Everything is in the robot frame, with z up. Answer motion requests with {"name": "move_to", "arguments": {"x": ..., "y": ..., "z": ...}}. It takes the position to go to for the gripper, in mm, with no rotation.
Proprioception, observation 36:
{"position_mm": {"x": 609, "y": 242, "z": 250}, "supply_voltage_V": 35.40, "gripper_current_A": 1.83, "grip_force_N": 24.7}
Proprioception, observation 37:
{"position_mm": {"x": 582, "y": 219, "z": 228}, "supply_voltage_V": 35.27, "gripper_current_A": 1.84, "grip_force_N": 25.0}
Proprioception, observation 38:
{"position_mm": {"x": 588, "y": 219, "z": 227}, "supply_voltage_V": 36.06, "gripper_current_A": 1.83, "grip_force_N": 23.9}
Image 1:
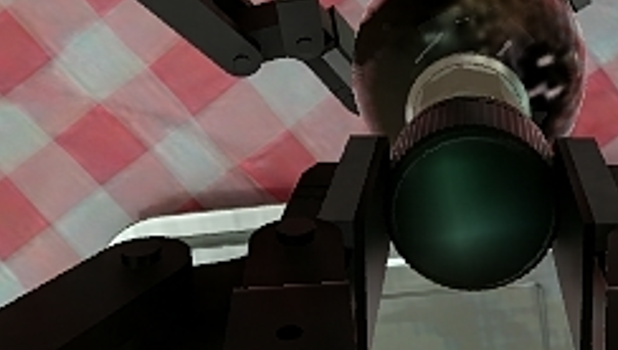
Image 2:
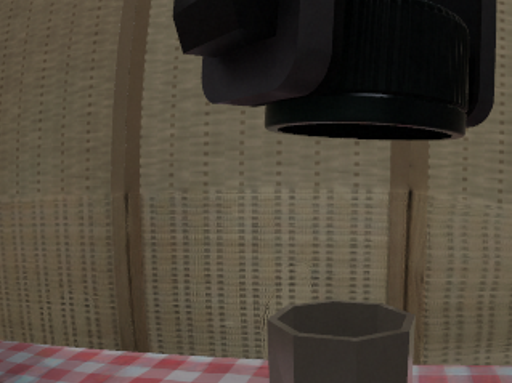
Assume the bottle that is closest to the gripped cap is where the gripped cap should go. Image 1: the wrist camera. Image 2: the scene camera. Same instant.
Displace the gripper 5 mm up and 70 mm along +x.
{"name": "move_to", "arguments": {"x": 658, "y": 219, "z": 232}}
